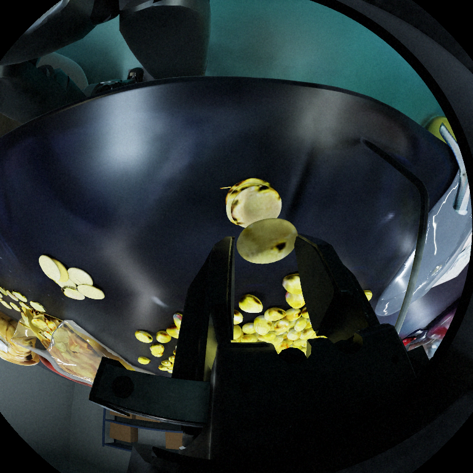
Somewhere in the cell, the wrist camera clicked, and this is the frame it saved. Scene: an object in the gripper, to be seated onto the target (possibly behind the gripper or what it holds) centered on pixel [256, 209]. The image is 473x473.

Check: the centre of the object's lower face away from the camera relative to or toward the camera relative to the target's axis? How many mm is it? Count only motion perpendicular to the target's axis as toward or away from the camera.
Away, 0.4 mm
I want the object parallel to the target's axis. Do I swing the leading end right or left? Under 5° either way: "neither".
neither
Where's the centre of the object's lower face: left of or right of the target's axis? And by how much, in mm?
Right, 0.1 mm
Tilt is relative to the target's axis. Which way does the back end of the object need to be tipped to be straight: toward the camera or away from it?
The back end needs to be tipped toward the camera.
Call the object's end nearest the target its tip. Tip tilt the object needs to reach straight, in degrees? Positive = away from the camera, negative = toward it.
+4°
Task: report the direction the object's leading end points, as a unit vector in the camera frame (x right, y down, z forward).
[-0.10, -0.70, 0.71]
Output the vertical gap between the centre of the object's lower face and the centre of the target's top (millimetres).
30.1 mm
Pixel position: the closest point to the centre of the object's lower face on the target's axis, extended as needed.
x=266, y=239
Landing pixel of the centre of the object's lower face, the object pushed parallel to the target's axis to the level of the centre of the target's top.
x=257, y=209
